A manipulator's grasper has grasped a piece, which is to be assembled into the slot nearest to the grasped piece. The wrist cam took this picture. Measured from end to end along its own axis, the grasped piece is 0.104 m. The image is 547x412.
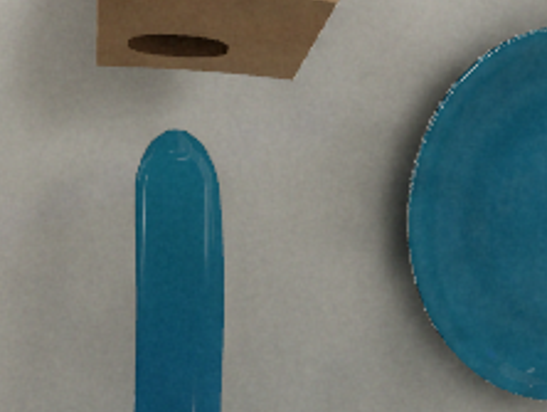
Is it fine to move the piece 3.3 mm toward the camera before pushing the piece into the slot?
No. Tilt the piece's back end 5° toward the camera, pivoting on its leading end. Then make that move, and slide it straight in.

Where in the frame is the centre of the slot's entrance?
(178, 46)

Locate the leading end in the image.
(176, 131)

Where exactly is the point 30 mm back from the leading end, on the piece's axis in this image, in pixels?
(177, 343)

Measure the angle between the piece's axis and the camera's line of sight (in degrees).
69°

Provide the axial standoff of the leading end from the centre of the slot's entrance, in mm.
12.6 mm

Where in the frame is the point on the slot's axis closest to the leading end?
(179, 121)

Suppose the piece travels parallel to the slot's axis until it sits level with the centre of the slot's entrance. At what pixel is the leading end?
(175, 57)

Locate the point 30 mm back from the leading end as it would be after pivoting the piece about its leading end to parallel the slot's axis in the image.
(176, 341)
